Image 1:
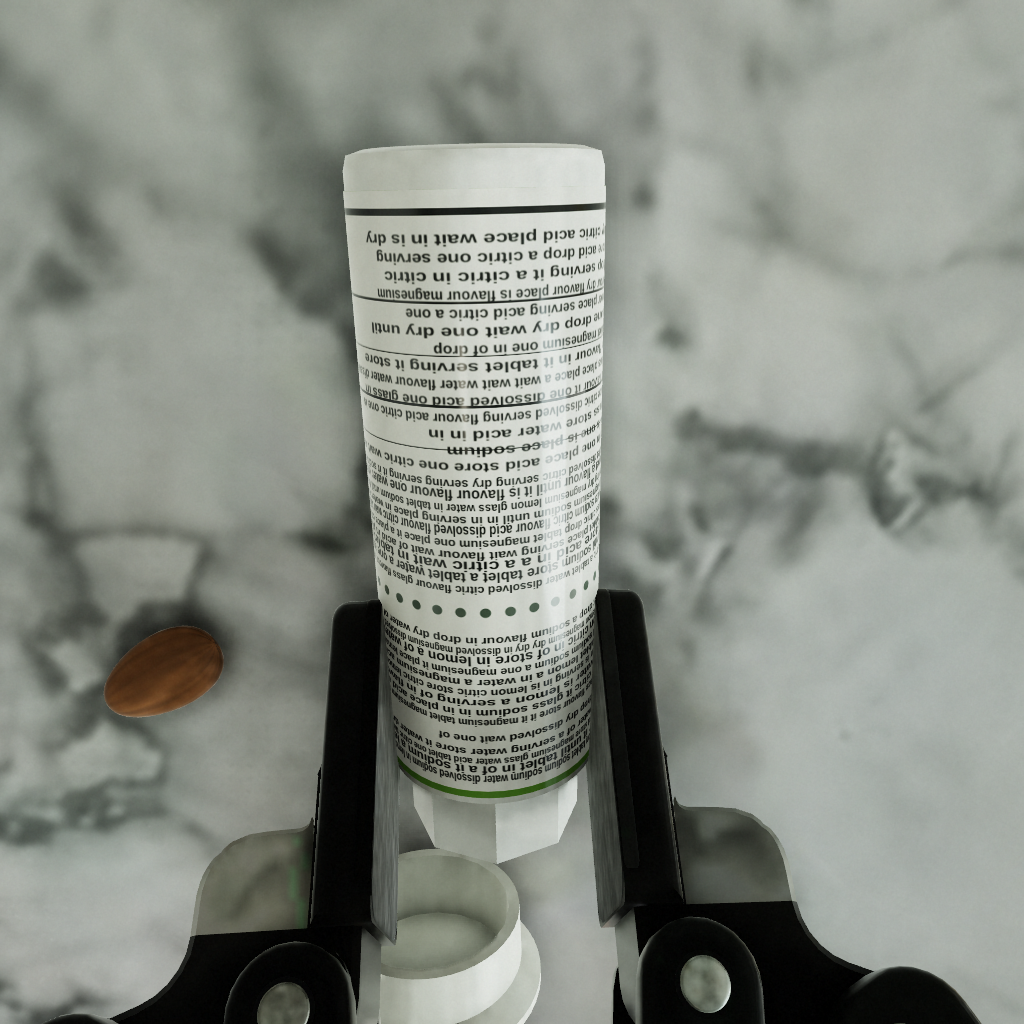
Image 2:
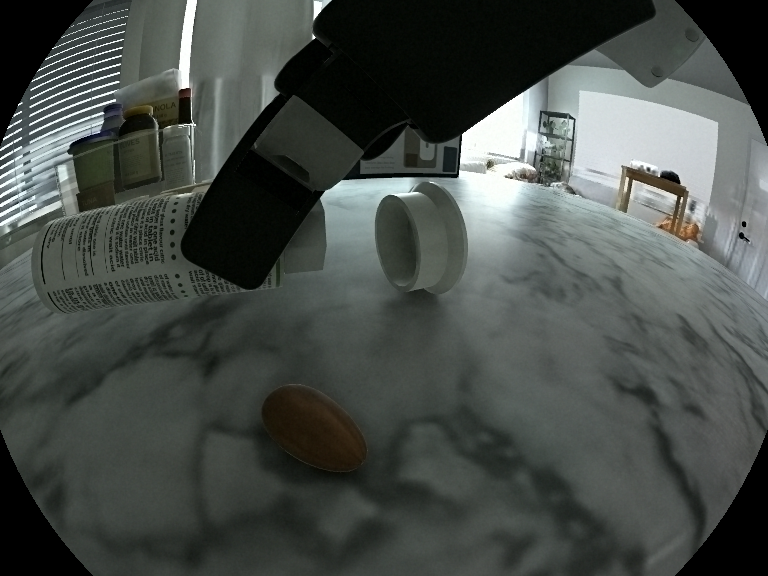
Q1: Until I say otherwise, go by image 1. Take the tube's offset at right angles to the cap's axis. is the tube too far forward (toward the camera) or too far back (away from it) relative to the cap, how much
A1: too far forward, 4 mm
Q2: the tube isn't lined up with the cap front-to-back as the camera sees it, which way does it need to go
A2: back, away from the camera
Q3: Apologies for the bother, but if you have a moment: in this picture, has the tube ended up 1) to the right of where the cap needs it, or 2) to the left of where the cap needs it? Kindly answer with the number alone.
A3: 1
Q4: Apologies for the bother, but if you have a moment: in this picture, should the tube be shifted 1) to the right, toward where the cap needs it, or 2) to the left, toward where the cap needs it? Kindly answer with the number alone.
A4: 2
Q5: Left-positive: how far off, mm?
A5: -11 mm
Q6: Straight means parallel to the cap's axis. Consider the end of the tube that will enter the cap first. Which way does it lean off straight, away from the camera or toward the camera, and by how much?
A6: Away from the camera, 7°
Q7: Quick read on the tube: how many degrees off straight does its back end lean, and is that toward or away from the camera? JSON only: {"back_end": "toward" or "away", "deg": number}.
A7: {"back_end": "toward", "deg": 7}
